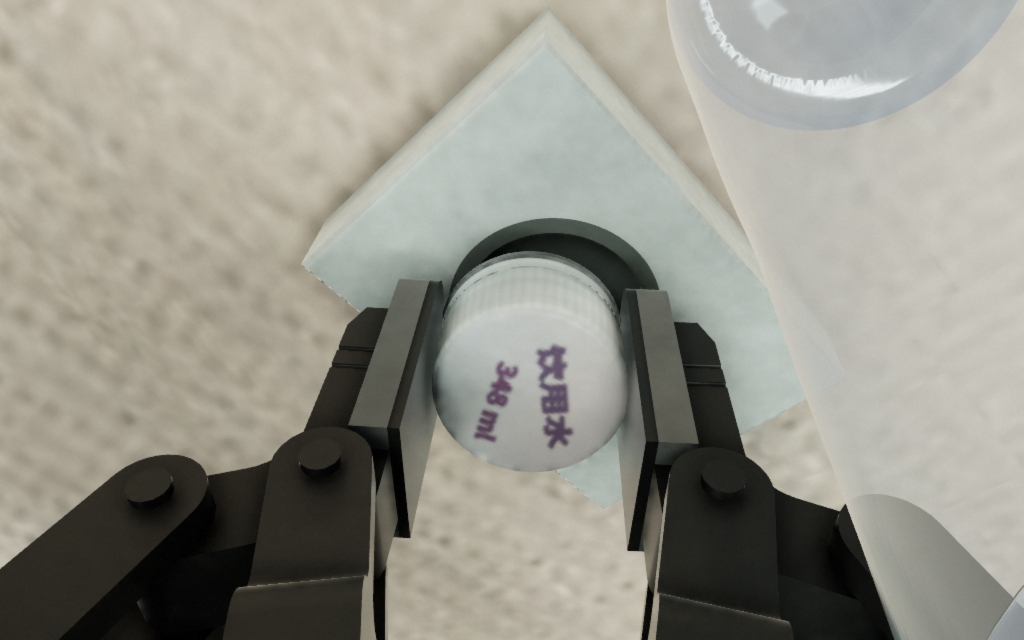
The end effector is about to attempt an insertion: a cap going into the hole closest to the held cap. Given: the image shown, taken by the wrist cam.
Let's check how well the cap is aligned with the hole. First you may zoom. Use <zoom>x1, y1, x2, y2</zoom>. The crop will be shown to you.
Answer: <zoom>370, 100, 750, 480</zoom>
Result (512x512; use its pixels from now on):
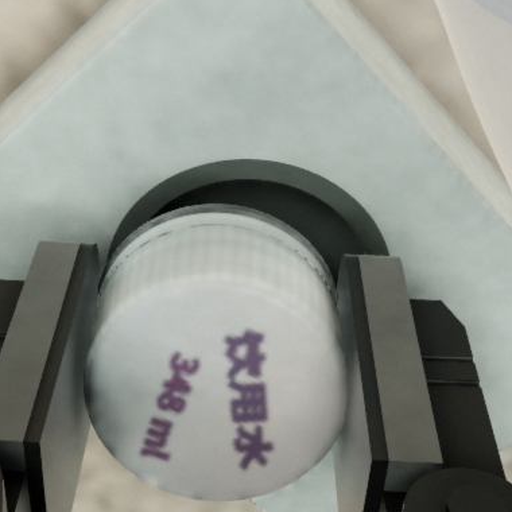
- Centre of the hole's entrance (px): (248, 285)
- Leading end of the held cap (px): (216, 316)
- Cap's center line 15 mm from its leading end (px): (212, 378)
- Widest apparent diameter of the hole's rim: 243 px
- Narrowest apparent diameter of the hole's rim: 198 px
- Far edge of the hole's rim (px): (240, 378)
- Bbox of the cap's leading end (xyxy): [95, 203, 339, 418]
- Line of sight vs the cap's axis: 28°
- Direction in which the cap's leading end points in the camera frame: [0.06, -0.45, 0.89]
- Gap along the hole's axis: 9.6 mm
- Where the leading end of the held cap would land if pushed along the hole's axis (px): (220, 274)
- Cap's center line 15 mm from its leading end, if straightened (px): (209, 394)
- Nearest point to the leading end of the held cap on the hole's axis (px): (245, 328)
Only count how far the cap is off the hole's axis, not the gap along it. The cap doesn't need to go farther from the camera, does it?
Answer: Yes, it does.
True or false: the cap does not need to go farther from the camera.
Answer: False
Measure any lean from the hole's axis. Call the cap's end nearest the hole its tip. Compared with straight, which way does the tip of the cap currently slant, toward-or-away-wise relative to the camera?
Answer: Away from the camera
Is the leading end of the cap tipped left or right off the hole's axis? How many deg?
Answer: Left, 1°
